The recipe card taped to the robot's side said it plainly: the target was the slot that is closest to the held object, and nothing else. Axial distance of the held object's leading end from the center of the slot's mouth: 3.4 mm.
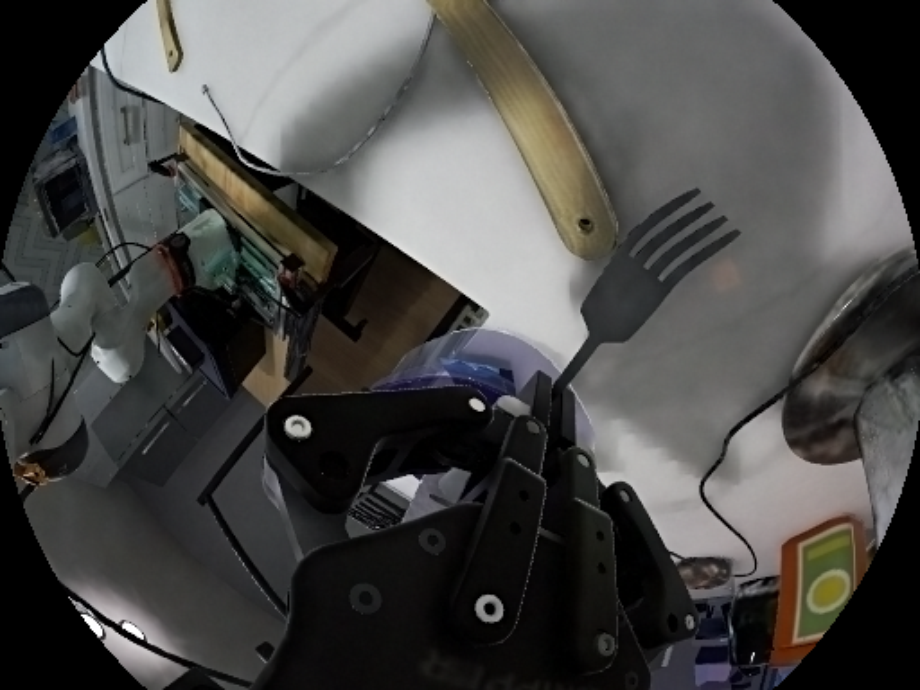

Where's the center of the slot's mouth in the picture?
(447, 503)
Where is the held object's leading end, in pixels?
(448, 495)
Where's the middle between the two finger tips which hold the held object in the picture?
(542, 398)
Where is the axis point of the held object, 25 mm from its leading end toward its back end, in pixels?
(469, 476)
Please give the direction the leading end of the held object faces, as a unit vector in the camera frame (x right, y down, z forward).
[-0.46, 0.73, 0.50]
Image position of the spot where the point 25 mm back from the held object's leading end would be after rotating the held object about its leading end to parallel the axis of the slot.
(458, 485)
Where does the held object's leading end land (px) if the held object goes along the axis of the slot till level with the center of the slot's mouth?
(447, 497)
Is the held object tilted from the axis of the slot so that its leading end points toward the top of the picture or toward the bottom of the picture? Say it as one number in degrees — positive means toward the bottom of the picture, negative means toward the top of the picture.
+13
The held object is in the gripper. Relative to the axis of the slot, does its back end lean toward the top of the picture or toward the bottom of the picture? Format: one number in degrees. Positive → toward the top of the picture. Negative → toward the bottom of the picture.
+13
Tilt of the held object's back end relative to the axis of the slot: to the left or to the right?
Right
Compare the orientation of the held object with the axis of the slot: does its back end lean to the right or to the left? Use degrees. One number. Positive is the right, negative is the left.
+14
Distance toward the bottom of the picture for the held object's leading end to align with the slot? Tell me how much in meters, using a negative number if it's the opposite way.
+0.0043
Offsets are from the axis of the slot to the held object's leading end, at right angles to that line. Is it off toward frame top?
Yes
